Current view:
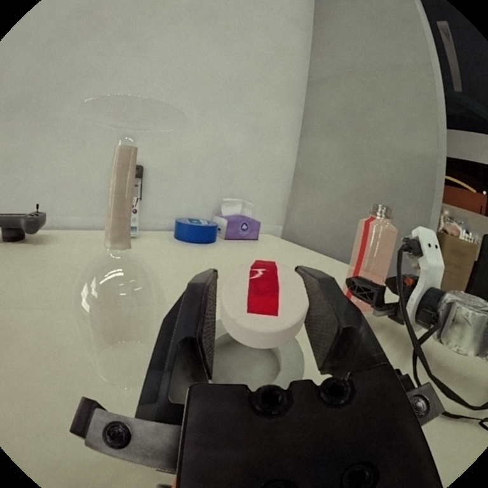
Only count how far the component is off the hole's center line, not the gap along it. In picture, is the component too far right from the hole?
Yes
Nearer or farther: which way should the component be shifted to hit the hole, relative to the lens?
Nearer
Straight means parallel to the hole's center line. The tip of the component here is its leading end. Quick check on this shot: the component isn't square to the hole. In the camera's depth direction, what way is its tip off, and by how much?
Away from the camera, 9°
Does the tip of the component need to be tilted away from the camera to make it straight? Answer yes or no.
no
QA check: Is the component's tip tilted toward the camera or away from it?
The tip is tilted 9° away from the camera.
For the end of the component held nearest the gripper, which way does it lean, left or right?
right
